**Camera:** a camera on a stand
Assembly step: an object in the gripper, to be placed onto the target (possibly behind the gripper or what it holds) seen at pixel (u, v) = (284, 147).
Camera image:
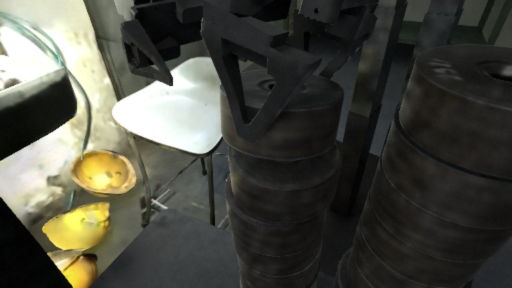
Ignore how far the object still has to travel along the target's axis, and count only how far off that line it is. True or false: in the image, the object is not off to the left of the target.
False
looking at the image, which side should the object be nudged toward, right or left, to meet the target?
right
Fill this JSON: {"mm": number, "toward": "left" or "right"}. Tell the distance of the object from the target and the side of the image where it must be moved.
{"mm": 6, "toward": "right"}
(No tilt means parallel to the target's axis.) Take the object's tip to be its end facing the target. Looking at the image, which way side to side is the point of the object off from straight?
Left
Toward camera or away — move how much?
10 mm toward the camera.
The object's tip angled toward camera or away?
toward
